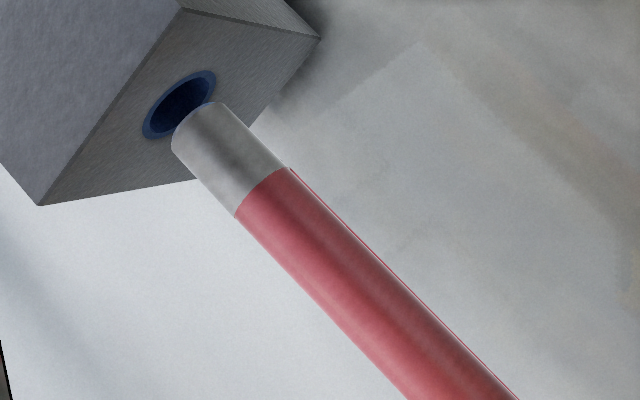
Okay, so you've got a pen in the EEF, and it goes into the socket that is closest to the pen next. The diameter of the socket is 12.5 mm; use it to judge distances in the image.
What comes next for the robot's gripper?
Move the pen 3.0 mm farther from the camera. Then guide it straight in.
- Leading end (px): (194, 123)
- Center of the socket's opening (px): (179, 105)
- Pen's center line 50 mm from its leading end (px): (417, 353)
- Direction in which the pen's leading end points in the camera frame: [-0.69, -0.70, 0.18]
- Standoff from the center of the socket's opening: 5.2 mm
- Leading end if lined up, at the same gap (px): (200, 127)
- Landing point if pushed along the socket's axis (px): (173, 101)
